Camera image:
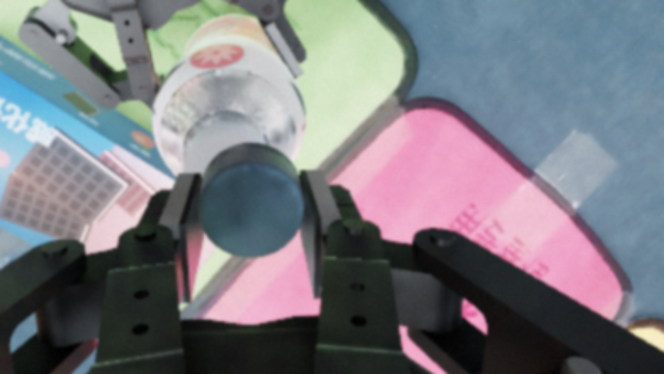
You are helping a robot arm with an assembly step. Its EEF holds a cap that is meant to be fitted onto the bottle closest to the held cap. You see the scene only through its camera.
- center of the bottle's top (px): (224, 173)
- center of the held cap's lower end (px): (251, 188)
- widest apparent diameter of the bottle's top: 83 px
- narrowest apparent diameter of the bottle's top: 77 px
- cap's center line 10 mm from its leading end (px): (251, 202)
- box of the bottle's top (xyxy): [183, 134, 265, 211]
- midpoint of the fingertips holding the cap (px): (251, 208)
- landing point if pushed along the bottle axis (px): (251, 183)
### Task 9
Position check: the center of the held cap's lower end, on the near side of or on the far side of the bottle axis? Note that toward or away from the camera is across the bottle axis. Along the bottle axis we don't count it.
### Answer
far side
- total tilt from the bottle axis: 0°
